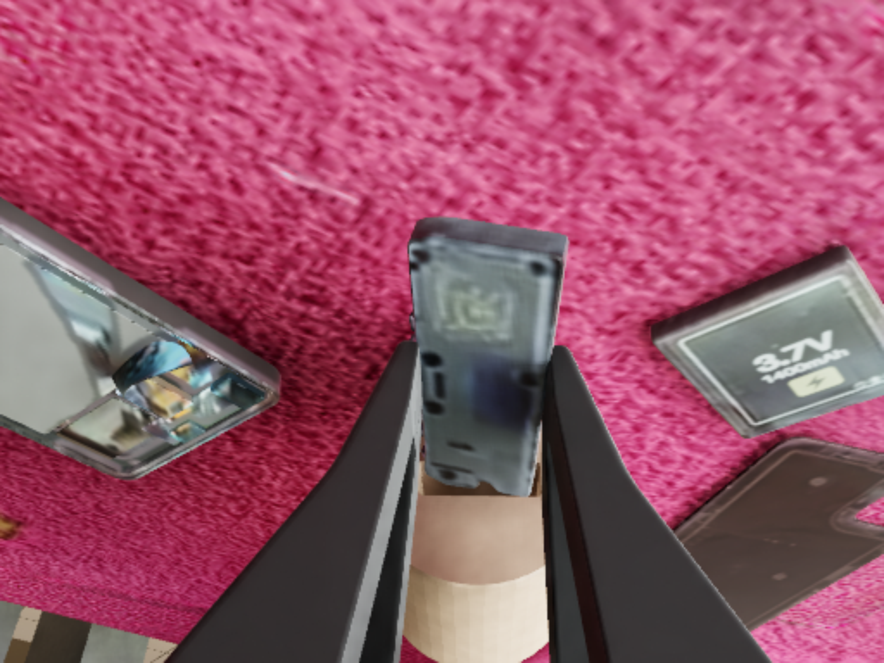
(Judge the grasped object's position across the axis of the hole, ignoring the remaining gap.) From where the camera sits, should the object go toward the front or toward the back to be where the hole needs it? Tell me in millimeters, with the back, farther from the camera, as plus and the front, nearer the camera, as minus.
+3.0 mm

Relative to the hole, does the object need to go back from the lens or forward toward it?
Back from the lens, 3.0 mm.

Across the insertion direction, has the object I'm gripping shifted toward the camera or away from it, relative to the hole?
It has shifted toward the camera.

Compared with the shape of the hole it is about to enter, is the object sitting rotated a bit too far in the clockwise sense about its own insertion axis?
Yes

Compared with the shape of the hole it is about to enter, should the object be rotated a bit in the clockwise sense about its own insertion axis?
No

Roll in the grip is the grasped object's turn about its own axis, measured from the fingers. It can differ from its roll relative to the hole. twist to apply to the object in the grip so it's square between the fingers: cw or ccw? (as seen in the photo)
ccw
